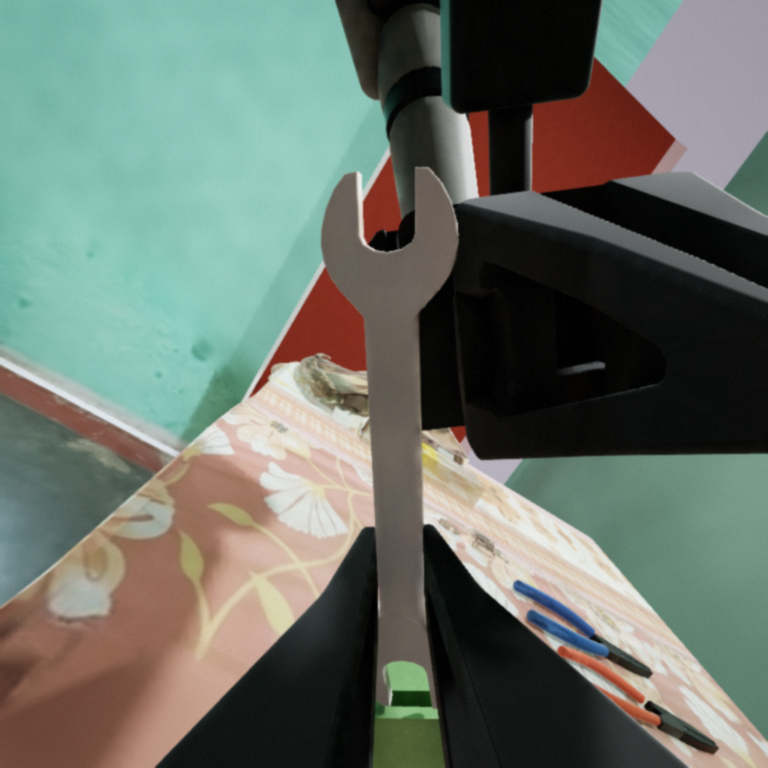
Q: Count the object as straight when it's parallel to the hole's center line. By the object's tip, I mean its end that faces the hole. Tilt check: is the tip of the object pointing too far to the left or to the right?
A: right
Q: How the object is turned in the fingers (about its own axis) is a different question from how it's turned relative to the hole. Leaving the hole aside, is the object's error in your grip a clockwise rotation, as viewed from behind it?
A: Yes
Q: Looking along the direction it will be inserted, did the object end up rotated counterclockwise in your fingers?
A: No
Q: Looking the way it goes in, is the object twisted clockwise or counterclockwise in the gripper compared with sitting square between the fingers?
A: It's twisted clockwise in the gripper.
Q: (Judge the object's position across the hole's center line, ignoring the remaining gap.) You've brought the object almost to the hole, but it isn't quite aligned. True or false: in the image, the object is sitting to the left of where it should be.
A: True
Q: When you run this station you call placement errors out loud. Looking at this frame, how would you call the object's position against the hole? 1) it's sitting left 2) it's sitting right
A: 1
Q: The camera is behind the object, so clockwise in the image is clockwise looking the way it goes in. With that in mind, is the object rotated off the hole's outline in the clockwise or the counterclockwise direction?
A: It's rotated off in the clockwise direction.
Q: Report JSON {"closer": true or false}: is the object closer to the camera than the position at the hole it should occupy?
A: {"closer": true}
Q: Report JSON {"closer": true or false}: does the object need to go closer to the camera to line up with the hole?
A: {"closer": false}
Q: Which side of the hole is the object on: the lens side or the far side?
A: the lens side
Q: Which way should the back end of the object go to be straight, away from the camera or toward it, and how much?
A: Away from the camera, 5.6 degrees.
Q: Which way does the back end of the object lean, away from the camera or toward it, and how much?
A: Toward the camera, 5.6 degrees.
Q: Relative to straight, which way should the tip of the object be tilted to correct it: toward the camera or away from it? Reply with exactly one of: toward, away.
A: toward
